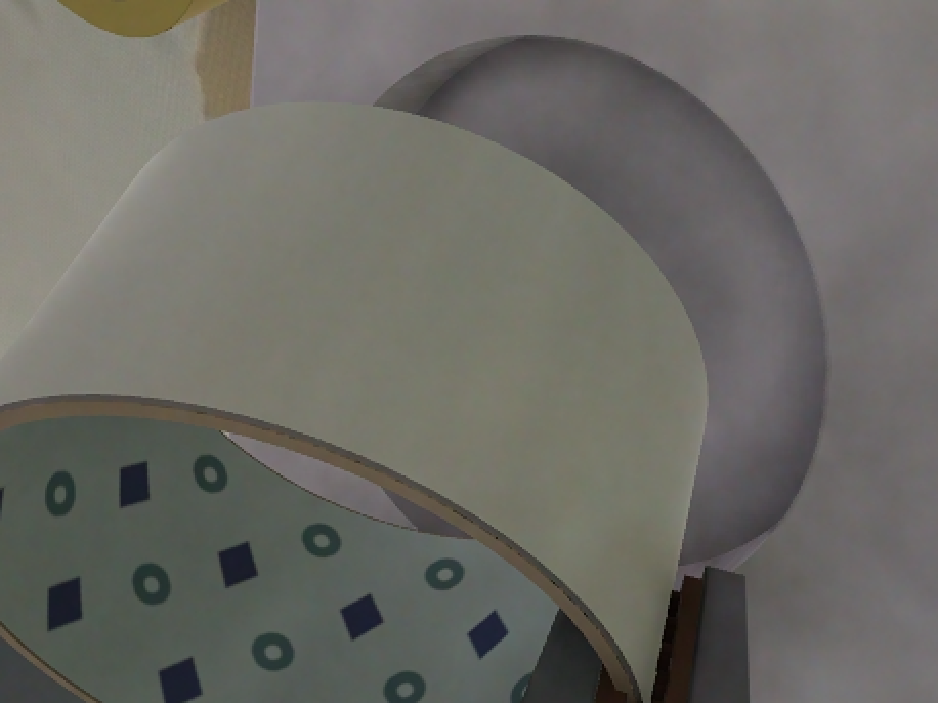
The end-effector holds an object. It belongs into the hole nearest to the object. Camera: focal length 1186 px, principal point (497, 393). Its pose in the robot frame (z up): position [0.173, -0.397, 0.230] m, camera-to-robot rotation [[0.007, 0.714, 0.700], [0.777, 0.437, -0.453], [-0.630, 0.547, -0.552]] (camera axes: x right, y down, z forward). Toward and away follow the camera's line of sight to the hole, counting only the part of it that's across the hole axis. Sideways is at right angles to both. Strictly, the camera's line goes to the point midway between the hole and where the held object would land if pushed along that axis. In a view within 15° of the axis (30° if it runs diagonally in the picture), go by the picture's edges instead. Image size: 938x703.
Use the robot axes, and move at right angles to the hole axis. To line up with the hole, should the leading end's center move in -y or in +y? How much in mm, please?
+y, 7 mm
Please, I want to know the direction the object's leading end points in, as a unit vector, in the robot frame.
[-0.07, -0.41, -0.91]
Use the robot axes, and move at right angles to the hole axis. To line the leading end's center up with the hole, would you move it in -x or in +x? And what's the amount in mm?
+x, 2 mm
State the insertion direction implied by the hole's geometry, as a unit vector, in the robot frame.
[0.34, -0.08, -0.94]
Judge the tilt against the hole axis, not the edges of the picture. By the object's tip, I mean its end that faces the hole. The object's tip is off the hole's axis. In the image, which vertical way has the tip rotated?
Up
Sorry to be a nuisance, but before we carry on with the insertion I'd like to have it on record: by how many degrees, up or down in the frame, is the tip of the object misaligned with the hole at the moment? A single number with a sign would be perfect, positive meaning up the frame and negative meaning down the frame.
+30°
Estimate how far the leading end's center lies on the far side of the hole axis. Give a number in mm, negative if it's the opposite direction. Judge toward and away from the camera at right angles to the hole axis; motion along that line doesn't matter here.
3
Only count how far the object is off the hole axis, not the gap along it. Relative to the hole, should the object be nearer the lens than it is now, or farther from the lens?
Nearer
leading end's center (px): (401, 363)
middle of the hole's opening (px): (536, 342)
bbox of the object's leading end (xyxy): [114, 99, 708, 547]
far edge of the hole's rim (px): (347, 435)
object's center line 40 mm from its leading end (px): (289, 620)
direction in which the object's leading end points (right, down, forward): [0.26, -0.73, 0.64]
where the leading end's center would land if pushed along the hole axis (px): (501, 315)
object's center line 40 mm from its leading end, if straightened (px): (174, 471)
